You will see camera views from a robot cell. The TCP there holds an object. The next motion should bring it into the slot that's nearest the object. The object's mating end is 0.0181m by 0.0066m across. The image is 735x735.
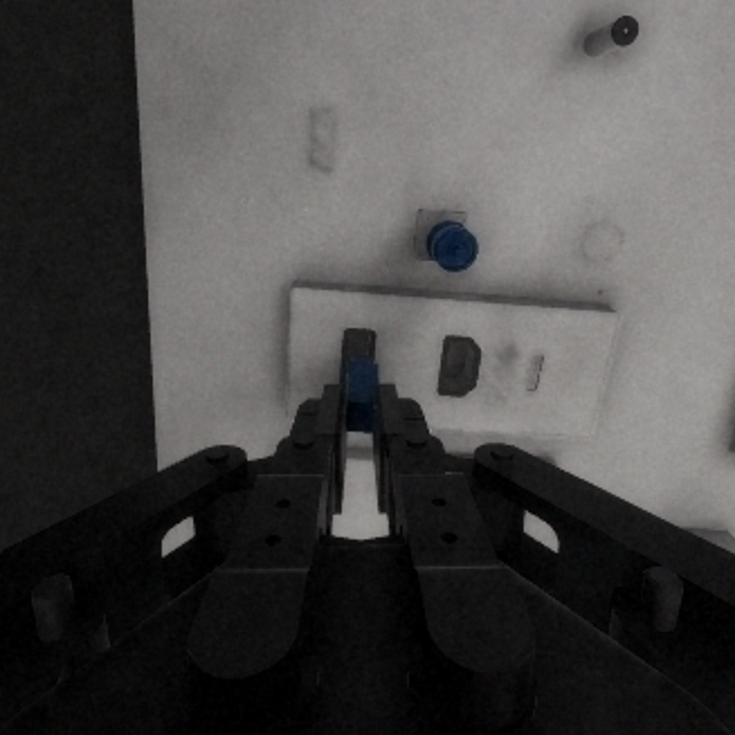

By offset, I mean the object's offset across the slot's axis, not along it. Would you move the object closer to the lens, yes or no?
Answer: Yes
